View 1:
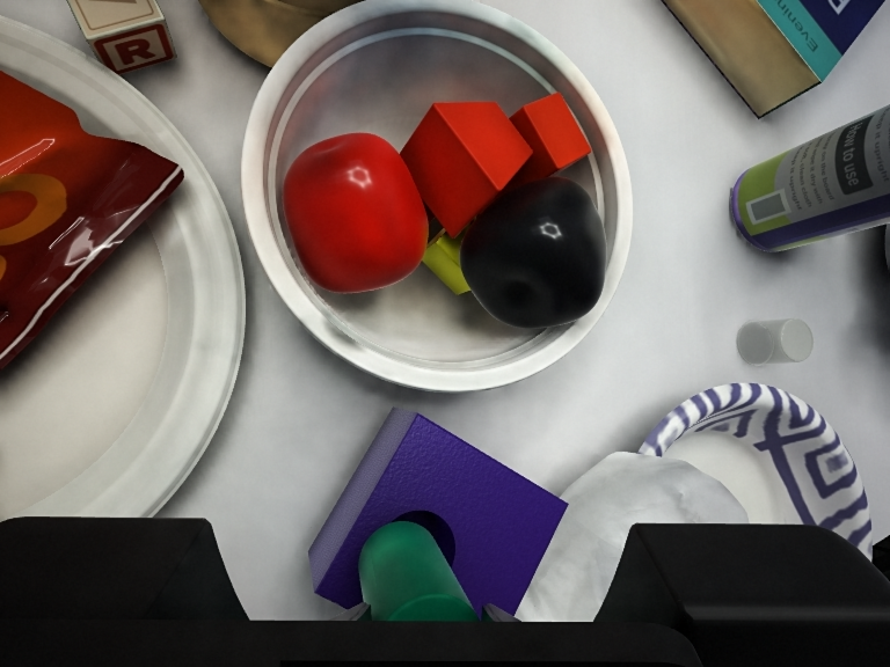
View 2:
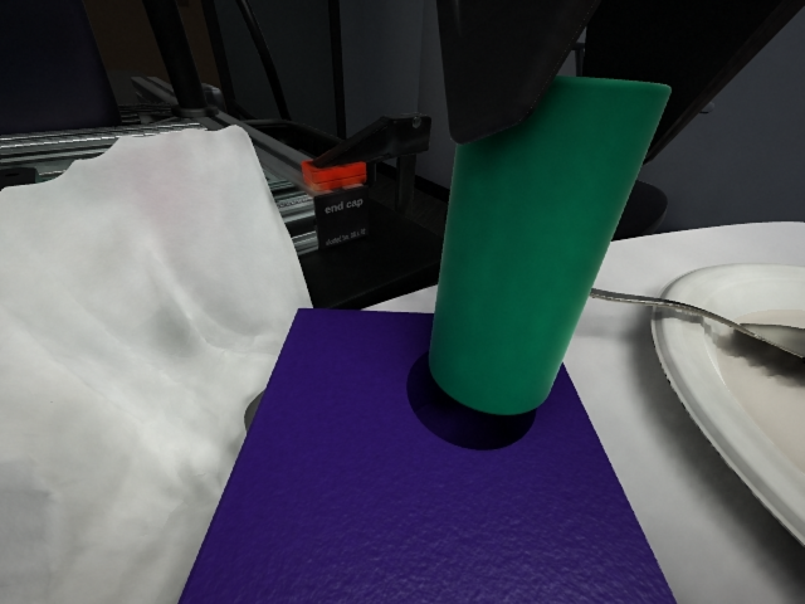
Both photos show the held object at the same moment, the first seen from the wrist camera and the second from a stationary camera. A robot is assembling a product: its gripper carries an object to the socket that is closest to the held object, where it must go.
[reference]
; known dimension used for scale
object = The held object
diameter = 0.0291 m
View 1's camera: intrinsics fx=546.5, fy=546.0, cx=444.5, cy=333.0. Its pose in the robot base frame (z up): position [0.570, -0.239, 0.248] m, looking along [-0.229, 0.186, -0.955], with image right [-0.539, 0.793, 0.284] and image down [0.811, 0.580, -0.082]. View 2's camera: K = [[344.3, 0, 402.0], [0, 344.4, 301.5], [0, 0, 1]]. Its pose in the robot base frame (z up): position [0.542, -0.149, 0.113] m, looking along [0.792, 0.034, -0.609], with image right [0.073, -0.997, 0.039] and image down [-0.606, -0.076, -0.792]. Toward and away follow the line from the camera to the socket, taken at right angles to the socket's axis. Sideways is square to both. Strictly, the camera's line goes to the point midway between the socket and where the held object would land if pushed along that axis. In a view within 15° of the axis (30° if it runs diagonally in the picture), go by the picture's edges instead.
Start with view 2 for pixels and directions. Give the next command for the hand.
Tilt the object's tail end 6° toward the viewer, pivoting on its leading end. Shift the object 2.6 mm to the left and 6.5 mm toward the viewer. Then slide it straight in.
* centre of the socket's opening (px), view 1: [416, 552]
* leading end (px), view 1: [399, 561]
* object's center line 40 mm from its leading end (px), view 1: [418, 616]
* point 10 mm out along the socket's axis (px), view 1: [423, 560]
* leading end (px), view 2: [487, 367]
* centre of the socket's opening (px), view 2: [470, 388]
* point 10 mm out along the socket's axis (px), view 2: [477, 358]
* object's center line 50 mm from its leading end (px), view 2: [545, 140]
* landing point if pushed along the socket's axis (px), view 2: [486, 372]
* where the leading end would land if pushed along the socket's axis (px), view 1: [398, 559]
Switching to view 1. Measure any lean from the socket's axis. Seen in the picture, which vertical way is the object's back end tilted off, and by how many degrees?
Down, 4°
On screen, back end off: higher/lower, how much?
Lower, 4°
